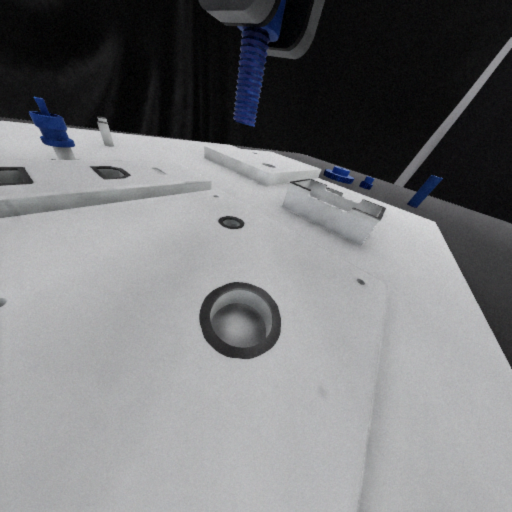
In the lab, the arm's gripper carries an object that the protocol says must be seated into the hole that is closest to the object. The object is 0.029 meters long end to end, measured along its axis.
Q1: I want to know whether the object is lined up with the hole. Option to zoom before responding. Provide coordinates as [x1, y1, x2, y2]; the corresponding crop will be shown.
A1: [80, 0, 370, 290]
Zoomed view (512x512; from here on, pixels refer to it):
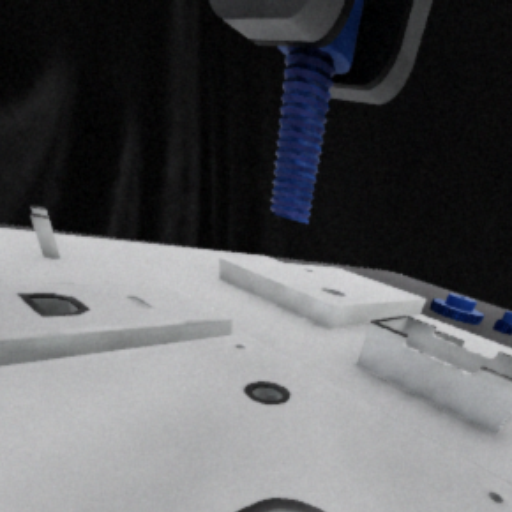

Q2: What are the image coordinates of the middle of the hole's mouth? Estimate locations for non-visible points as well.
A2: [267, 392]

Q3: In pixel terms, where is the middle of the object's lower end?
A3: [289, 218]

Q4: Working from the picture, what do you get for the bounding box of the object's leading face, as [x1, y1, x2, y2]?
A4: [269, 212, 308, 224]

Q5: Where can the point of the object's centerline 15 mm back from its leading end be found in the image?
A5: [304, 106]

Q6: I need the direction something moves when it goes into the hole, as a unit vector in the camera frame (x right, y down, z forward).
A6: [-0.21, 0.75, 0.63]

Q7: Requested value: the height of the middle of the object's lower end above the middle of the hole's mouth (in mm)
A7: 38.6

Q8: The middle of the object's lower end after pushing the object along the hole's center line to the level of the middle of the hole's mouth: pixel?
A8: [268, 387]

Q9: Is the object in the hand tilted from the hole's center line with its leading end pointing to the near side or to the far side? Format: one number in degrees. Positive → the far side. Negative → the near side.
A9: 0.9

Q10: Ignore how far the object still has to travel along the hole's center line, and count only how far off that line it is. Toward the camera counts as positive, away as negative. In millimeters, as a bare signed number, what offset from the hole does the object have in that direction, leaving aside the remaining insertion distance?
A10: -2.8

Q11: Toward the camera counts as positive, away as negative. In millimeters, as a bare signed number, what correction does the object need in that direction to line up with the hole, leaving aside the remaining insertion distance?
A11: 2.8
